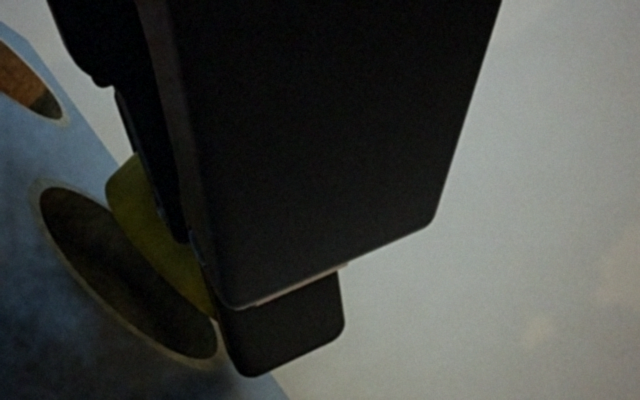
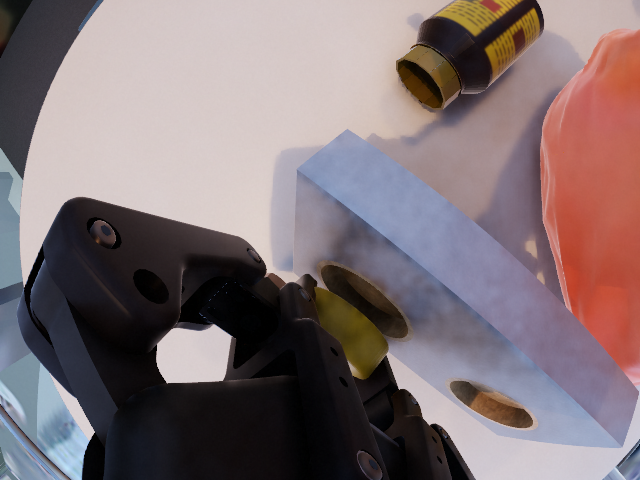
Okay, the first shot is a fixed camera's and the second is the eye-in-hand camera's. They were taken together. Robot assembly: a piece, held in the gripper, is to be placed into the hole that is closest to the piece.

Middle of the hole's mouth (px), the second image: (362, 304)
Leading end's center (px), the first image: (182, 259)
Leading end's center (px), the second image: (349, 319)
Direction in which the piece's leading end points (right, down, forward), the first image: [-0.73, 0.69, 0.04]
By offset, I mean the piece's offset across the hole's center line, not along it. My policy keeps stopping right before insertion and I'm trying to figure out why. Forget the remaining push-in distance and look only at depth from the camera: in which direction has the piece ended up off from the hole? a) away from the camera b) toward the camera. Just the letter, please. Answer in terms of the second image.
a
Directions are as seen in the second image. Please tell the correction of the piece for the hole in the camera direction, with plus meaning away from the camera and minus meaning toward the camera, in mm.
-9.2 mm
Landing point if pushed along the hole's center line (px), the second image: (358, 309)
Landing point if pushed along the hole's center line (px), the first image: (161, 280)
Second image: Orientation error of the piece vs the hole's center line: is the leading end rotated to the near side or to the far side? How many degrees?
0°
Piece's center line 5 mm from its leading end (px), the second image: (342, 328)
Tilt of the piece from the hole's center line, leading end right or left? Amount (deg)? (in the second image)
0°
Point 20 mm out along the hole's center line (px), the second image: (329, 342)
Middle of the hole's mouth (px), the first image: (134, 270)
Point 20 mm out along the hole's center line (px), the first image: (211, 195)
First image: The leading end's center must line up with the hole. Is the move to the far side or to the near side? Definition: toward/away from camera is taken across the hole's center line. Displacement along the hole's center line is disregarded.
Near side
